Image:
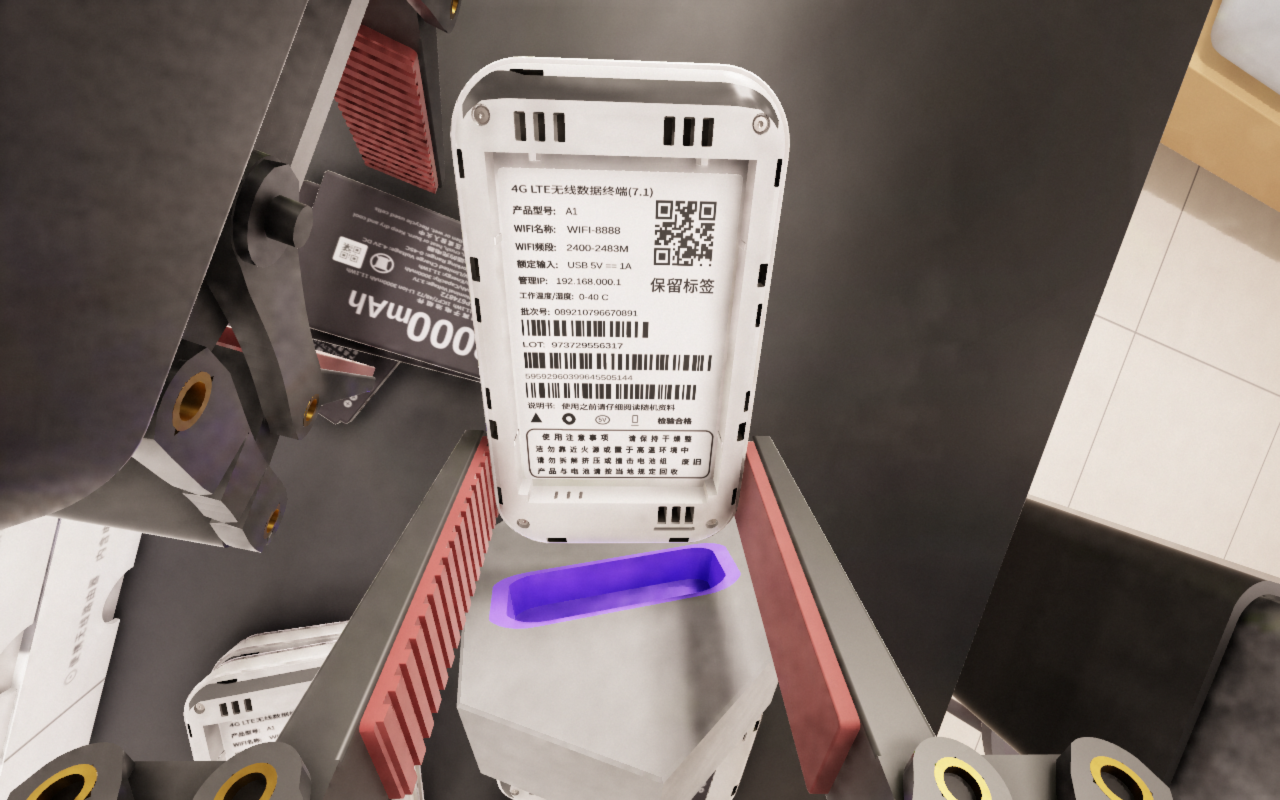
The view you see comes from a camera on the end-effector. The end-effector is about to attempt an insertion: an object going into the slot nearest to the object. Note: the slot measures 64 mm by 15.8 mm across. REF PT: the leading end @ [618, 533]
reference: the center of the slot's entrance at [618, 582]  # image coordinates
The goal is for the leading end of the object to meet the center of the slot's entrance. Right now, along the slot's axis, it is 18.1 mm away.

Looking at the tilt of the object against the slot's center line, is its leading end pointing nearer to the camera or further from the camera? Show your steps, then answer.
Leading end at [618, 533]
50 mm back along its center line: [619, 366]
If it were straight, that would be at [619, 380]
The difference has a component of 15.3 px further from the camera
At about 2.28 px/mm, that's 15.3 / 2.28 = 6.7 mm
Its tail end leans asin(6.7 / 50) = 8° that way, so its leading end points nearer to the camera
Answer: nearer
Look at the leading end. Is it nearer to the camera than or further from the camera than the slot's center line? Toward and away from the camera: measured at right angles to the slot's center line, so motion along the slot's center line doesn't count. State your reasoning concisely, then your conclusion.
Leading end at [618, 533], slot at [618, 582]
Gap along the axis ≈ 18.1 mm
Pushed straight in, it lands at [618, 574]
Its miss has a component of 8.0 px further from the camera
Scale that way ≈ 2.89 px/mm
Offset = 8.0 / 2.89 = 2.8 mm
Answer: further
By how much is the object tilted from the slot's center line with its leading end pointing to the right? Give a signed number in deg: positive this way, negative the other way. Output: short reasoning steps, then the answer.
Leading end at [618, 533]
50 mm back along its center line: [619, 366]
If it were straight, that would be at [619, 380]
The difference has a component of 0.8 px to the right
At about 4.4 px/mm, that's 0.8 / 4.4 = 0.2 mm
Its tail end leans asin(0.2 / 50) = 0° that way
Answer: 0
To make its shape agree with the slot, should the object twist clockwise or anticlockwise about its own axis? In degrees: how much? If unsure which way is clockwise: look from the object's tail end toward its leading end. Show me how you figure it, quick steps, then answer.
Across its leading end, its midline runs from [533, 533] to [702, 533]
Matched to the slot, that would run from [532, 545] to [698, 522]
So it's rolled about 11° clockwise
Answer: 11° anticlockwise
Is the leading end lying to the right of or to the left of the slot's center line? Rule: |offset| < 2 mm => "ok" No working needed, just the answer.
ok
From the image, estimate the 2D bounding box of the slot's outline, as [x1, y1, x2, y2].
[506, 547, 725, 621]
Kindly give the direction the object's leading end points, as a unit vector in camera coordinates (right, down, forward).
[-0.03, 0.90, 0.45]
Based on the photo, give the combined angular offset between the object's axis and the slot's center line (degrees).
8
